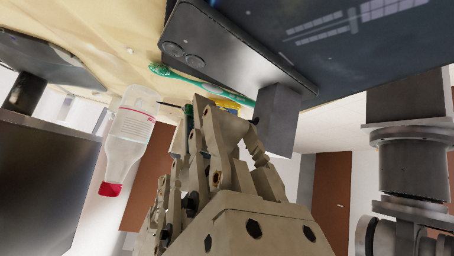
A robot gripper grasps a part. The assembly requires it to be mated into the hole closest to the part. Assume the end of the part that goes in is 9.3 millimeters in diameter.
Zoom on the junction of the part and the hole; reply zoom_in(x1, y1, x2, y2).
zoom_in(210, 80, 310, 180)
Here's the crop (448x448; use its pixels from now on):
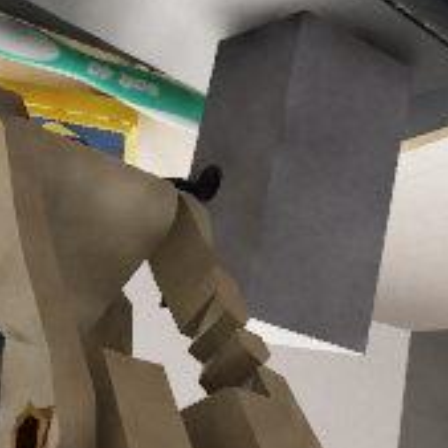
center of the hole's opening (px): (208, 183)
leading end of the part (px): (187, 197)
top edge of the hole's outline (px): (215, 164)
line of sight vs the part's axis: 44°
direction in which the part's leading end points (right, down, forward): [0.76, 0.14, 0.63]
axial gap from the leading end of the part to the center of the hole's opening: 2.4 mm
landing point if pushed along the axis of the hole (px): (194, 200)
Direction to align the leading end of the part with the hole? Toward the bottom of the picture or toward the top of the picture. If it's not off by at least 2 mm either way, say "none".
up
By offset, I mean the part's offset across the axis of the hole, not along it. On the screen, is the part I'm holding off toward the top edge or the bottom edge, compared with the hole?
bottom
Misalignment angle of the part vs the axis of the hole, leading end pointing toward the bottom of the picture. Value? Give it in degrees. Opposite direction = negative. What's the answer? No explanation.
-6
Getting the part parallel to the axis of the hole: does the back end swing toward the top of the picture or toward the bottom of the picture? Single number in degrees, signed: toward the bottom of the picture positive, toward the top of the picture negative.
-6
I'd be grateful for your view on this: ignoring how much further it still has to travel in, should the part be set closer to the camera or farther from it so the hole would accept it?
closer
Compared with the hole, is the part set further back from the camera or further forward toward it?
Further back
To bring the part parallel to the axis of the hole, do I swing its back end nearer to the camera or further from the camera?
further
